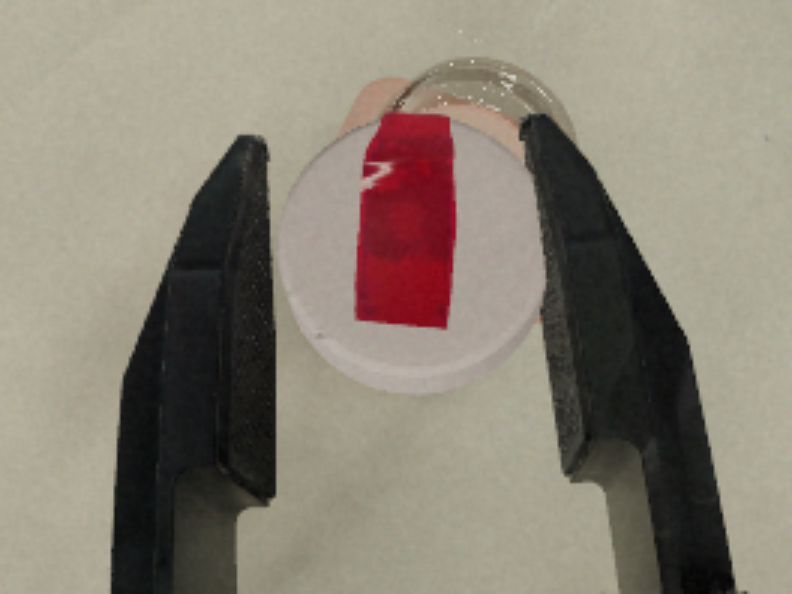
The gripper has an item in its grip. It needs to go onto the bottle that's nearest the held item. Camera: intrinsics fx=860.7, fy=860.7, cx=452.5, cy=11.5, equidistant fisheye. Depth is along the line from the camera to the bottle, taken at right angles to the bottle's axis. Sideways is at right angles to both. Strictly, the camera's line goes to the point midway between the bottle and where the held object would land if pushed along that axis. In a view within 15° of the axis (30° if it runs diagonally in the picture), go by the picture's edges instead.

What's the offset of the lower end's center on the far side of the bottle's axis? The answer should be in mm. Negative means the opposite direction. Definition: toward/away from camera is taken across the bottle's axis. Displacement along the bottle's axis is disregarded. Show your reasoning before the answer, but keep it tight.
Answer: Lower end at (417, 263), bottle at (484, 144)
Gap along the axis ≈ 10.4 mm
Pushed straight on, it lands at (407, 278)
Its miss has a component of 154.7 px toward the camera
Scale that way ≈ 5.52 px/mm
Offset = 154.7 / 5.52 = 28.0 mm
Answer: -28.0
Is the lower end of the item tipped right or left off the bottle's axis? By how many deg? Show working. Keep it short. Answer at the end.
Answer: Lower end at (417, 263)
10 mm back along its center line: (415, 246)
If it were straight, that would be at (427, 246)
The difference has a component of 10.5 px left
At about 7.11 px/mm, that's 10.5 / 7.11 = 1.5 mm
Its back end leans asin(1.5 / 10) = 9° that way, so its lower end points right
Answer: right, 9 degrees
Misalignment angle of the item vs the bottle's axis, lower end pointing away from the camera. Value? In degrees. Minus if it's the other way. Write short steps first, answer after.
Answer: Lower end at (417, 263)
10 mm back along its center line: (415, 246)
If it were straight, that would be at (427, 246)
The difference has a component of 5.9 px toward the camera
At about 6.72 px/mm, that's 5.9 / 6.72 = 0.9 mm
Its back end leans asin(0.9 / 10) = 5° that way, so its lower end points away from the camera
Answer: 5
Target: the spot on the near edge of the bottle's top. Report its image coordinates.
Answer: (436, 227)
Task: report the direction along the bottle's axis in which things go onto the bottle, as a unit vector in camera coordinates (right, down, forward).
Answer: [-0.18, 0.51, 0.84]
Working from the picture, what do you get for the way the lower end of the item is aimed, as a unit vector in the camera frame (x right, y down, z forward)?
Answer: [-0.01, 0.51, 0.86]
